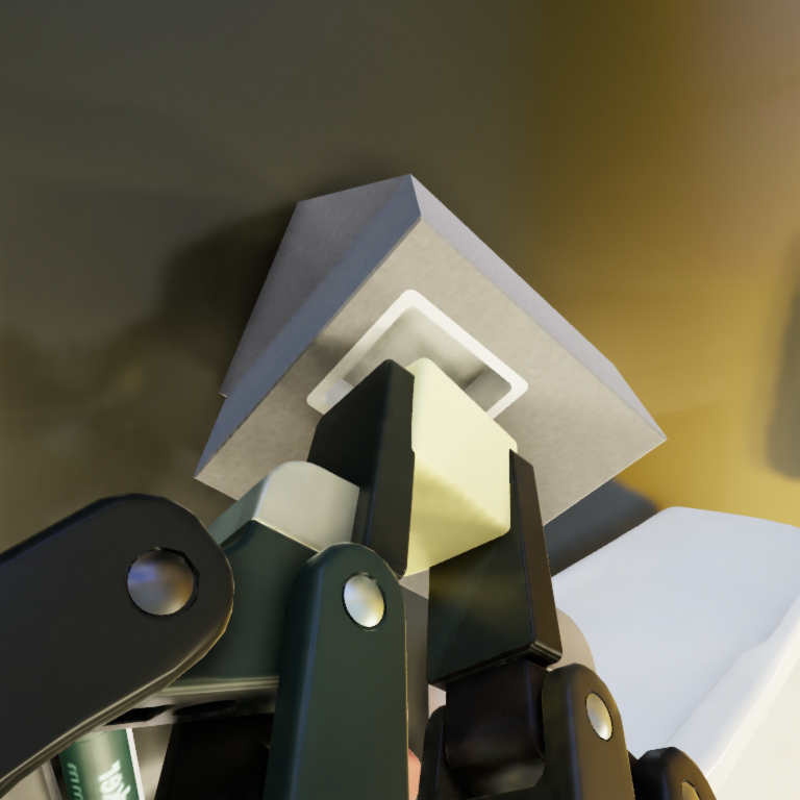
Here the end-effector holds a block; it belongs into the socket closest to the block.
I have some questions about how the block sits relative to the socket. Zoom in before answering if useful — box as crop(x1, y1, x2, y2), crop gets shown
crop(230, 220, 620, 610)
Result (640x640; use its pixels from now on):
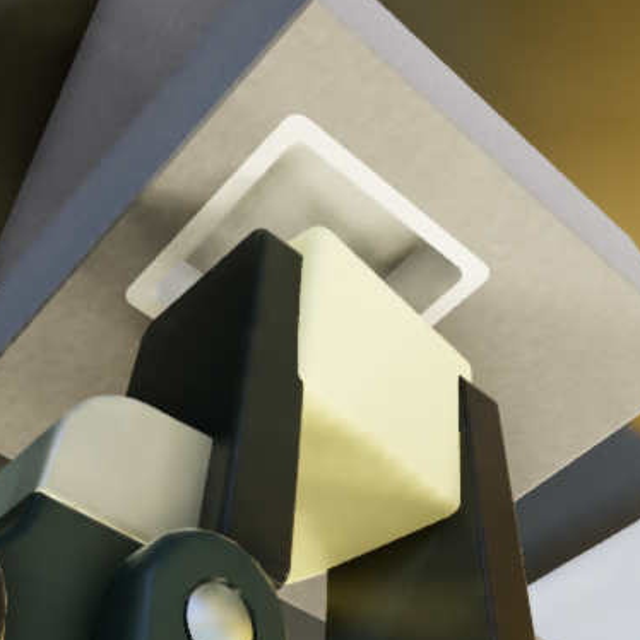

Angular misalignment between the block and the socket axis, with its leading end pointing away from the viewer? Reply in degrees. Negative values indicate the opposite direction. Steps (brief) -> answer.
Leading end at [311, 342]
10 mm back along its center line: [302, 408]
If it were straight, that would be at [317, 397]
The difference has a component of 10.8 px away from the viewer
At about 6.79 px/mm, that's 10.8 / 6.79 = 1.6 mm
Its back end leans asin(1.6 / 10) = 9° that way, so its leading end points toward the viewer
Final answer: -9

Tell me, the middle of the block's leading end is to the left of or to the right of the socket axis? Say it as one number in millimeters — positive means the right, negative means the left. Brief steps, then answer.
Leading end at [311, 342], socket at [307, 284]
Gap along the axis ≈ 8.0 mm
Pushed straight in, it lands at [306, 304]
Its miss has a component of 2.8 px to the left
Scale that way ≈ 7.94 px/mm
Offset = 2.8 / 7.94 = 0.4 mm
Final answer: -0.4

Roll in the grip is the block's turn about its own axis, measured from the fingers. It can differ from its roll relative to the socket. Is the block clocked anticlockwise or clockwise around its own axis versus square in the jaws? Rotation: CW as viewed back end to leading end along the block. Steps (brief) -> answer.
Across its leading end, its midline runs from [229, 272] to [383, 403]
Square in the fingers, that would run from [219, 279] to [393, 399]
So it's rolled about 7° clockwise
Final answer: clockwise

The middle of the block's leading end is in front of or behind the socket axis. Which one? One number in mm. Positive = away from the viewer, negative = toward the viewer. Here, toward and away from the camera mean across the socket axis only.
2.9

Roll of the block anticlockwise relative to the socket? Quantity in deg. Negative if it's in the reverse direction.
-6

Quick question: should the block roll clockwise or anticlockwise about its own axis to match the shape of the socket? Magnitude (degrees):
anticlockwise, 6°

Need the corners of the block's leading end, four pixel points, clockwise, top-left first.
[150, 321], [321, 216], [475, 363], [303, 438]

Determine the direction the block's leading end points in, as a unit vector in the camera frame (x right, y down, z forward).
[0.13, -0.70, 0.70]
